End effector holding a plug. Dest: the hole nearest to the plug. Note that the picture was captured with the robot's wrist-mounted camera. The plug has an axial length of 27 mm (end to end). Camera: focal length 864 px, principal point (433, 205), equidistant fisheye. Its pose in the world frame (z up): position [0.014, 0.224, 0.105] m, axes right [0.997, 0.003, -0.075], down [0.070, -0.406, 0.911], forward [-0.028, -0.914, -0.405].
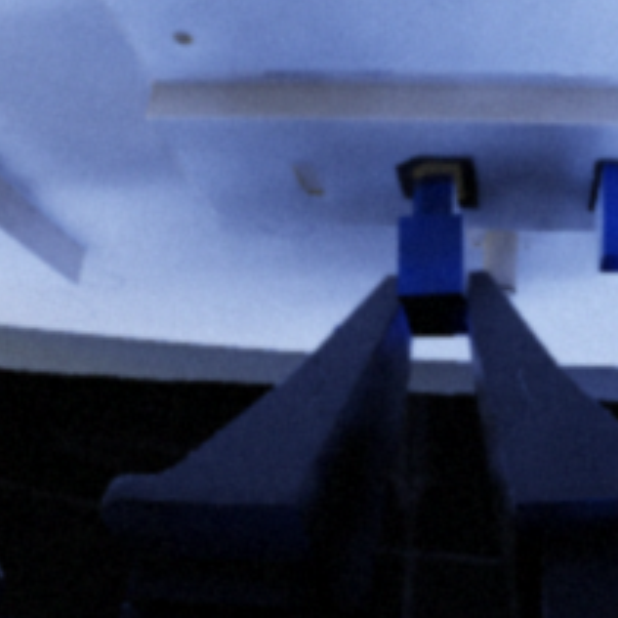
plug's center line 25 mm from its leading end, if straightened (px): (427, 313)
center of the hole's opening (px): (439, 183)
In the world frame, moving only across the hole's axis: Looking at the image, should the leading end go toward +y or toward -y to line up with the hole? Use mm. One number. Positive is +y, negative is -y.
1.9
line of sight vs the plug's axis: 59°
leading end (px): (436, 195)
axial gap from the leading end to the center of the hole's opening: 2.0 mm
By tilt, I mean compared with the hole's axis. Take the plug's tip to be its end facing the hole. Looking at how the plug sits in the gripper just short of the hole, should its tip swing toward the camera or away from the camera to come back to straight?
Its tip should swing 7° toward the camera.
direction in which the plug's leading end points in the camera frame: [0.00, -0.86, 0.51]
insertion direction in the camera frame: [0.08, -0.91, 0.41]
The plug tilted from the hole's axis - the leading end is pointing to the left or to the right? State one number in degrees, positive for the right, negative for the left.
-4
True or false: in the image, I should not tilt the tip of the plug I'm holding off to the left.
True
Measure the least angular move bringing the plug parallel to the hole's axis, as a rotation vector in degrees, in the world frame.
[6, -4, 0]
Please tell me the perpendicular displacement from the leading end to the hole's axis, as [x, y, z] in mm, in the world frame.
[0.4, 1.9, 0.0]
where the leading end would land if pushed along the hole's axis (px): (437, 187)
